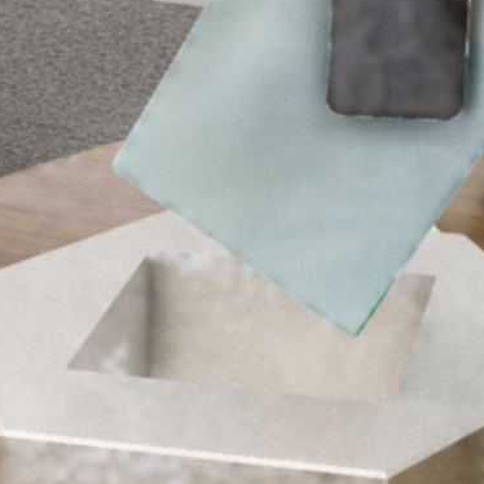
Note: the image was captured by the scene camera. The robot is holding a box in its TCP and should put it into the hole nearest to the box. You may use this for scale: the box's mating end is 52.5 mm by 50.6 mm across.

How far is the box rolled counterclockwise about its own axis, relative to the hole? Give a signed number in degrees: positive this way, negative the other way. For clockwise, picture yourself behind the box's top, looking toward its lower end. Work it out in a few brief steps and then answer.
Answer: Across its lower end, its midline runs from (139, 145) to (372, 302)
Matched to the hole, that would run from (138, 145) to (373, 302)
So it's rolled about 1° clockwise
Answer: -1

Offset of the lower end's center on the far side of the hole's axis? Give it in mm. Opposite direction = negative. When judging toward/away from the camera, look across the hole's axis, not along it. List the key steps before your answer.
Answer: Lower end at (255, 224), hole at (260, 320)
Gap along the axis ≈ 16.8 mm
Pushed straight in, it lands at (254, 310)
Its miss has a component of 9.6 px away from the camera
Scale that way ≈ 2.18 px/mm
Offset = 9.6 / 2.18 = 4.4 mm
Answer: 4.4

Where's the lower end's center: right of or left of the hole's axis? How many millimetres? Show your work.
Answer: Lower end at (255, 224), hole at (260, 320)
Gap along the axis ≈ 16.8 mm
Pushed straight in, it lands at (254, 310)
Its miss has a component of 5.8 px left
Scale that way ≈ 5.54 px/mm
Offset = 5.8 / 5.54 = 1.0 mm
Answer: 1.0 mm left

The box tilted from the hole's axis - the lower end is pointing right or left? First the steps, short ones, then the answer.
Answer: Lower end at (255, 224)
20 mm back along its center line: (316, 132)
If it were straight, that would be at (257, 116)
The difference has a component of 59.0 px right
At about 5.74 px/mm, that's 59.0 / 5.74 = 10.3 mm
Its top leans asin(10.3 / 20) = 31° that way, so its lower end points left
Answer: Left
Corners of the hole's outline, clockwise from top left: (150, 249), (436, 275), (393, 405), (62, 370)
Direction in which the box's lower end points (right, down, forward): [-0.52, 0.78, 0.34]
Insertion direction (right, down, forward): [-0.01, 0.92, 0.39]
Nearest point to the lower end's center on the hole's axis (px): (261, 232)
